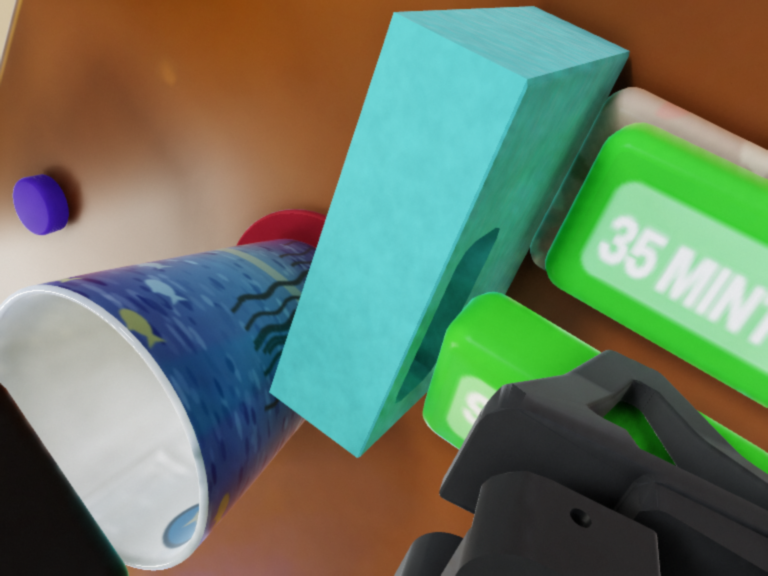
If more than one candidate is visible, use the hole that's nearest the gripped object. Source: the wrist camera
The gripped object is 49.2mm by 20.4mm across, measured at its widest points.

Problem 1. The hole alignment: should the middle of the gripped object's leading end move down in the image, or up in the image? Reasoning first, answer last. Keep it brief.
Leading end at (445, 354), hole at (446, 318)
Gap along the axis ≈ 5.2 mm
Pushed straight in, it lands at (429, 343)
Its miss has a component of 30.4 px down in the image
Scale that way ≈ 3.75 px/mm
Offset = 30.4 / 3.75 = 8.1 mm
So: Up

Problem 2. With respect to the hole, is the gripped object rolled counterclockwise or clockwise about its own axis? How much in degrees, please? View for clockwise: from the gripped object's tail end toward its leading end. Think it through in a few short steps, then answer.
Across its leading end, its midline runs from (427, 376) to (463, 333)
Matched to the hole, that would run from (430, 368) to (459, 341)
So it's rolled about 21° counterclockwise
So: 21 degrees counterclockwise

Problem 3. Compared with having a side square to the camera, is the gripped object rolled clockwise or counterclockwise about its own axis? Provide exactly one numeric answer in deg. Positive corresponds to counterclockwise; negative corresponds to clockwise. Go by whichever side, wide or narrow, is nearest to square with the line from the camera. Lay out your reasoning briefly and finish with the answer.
Across its leading end, its midline runs from (427, 376) to (463, 333)
Square to the camera, that would run from (427, 382) to (463, 326)
So it's rolled about 34° clockwise
So: -34

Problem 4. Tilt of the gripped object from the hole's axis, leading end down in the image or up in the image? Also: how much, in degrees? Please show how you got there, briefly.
Leading end at (445, 354)
10 mm back along its center line: (477, 375)
If it were straight, that would be at (477, 375)
The difference has a component of 0.3 px up in the image
At about 3.84 px/mm, that's 0.3 / 3.84 = 0.1 mm
Its tail end leans asin(0.1 / 10) = 1° that way, so its leading end points down in the image
So: 1 degree down
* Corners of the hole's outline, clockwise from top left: (464, 248), (505, 221), (431, 371), (389, 411)
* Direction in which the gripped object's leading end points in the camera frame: [-0.80, -0.51, 0.30]
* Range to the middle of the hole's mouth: 19.2 cm
